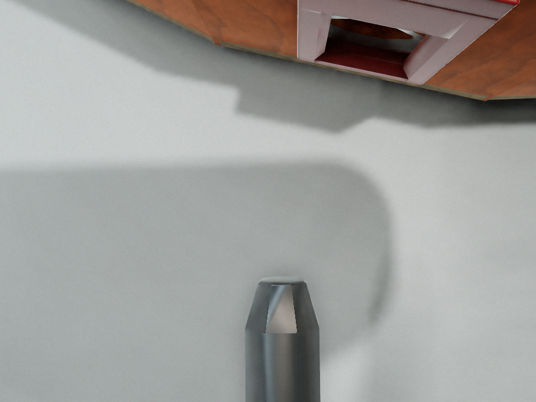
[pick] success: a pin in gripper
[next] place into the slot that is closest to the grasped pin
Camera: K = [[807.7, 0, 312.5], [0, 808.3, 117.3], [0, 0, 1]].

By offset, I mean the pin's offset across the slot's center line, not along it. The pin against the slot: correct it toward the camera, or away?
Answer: toward the camera
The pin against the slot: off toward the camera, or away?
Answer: away
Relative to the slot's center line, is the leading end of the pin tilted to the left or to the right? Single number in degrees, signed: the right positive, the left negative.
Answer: -12.1
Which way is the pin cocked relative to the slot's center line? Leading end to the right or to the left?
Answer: left
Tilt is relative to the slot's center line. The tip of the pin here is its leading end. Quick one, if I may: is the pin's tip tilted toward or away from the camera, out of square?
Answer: Toward
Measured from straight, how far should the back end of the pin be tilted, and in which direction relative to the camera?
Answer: 2.1°, toward the camera
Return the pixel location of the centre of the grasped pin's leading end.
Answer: (281,279)
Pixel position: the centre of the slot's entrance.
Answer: (370,49)
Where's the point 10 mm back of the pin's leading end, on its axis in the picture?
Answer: (283,372)
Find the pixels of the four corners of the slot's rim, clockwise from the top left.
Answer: (327,15), (439,37), (403,75), (319,58)
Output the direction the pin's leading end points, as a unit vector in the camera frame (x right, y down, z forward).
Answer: [-0.02, -1.00, 0.06]
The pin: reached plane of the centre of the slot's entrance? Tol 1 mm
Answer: no
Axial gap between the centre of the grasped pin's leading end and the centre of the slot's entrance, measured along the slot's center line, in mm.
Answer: 25.7 mm
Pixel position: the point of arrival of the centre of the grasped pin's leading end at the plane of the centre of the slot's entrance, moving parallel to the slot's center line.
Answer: (327,51)
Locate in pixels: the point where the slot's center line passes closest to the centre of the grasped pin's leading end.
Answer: (323,295)
